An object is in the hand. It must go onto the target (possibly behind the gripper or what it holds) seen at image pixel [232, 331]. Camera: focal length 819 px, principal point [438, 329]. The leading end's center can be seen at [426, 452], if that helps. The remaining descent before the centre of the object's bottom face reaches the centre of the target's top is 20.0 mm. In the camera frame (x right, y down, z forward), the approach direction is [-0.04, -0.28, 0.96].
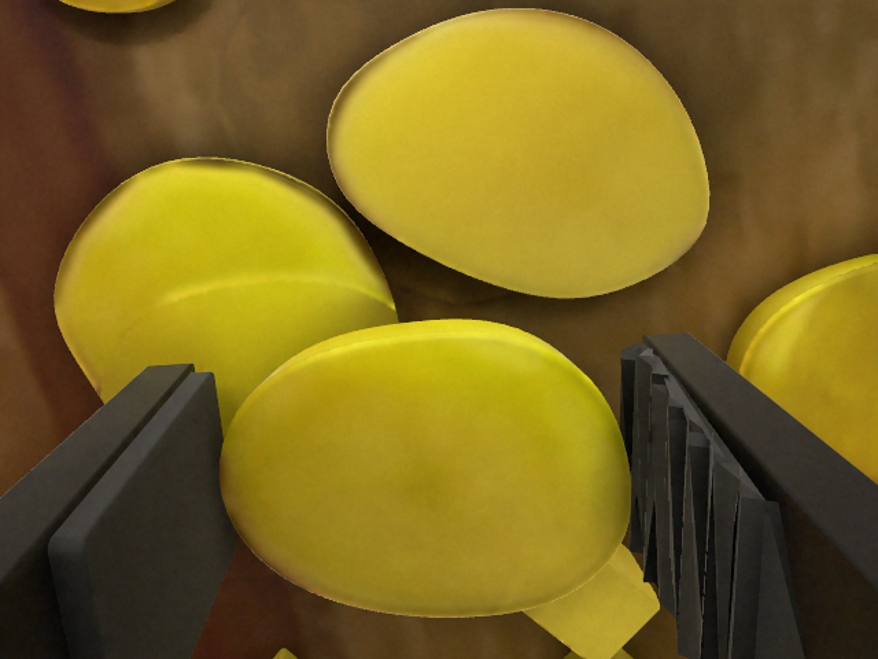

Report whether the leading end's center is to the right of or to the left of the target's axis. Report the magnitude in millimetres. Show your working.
Leading end at [426, 452], target at [232, 331]
Gap along the axis ≈ 20.0 mm
Pushed straight on, it lands at [423, 403]
Its miss has a component of 204.0 px right
Scale that way ≈ 5.94 px/mm
Offset = 204.0 / 5.94 = 34.3 mm
Final answer: 34.3 mm right

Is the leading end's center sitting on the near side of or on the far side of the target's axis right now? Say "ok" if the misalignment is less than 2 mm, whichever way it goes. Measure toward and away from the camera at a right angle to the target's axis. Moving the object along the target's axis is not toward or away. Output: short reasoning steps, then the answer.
Leading end at [426, 452], target at [232, 331]
Gap along the axis ≈ 20.0 mm
Pushed straight on, it lands at [423, 403]
Its miss has a component of 20.5 px to the far side
Scale that way ≈ 5.59 px/mm
Offset = 20.5 / 5.59 = 3.7 mm
Final answer: far side

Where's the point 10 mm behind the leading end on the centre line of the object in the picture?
[427, 483]

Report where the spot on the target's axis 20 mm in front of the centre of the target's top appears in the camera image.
[203, 370]

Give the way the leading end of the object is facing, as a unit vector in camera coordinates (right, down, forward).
[-0.03, -0.28, 0.96]

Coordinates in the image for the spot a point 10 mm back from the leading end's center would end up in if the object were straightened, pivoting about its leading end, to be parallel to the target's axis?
[428, 483]
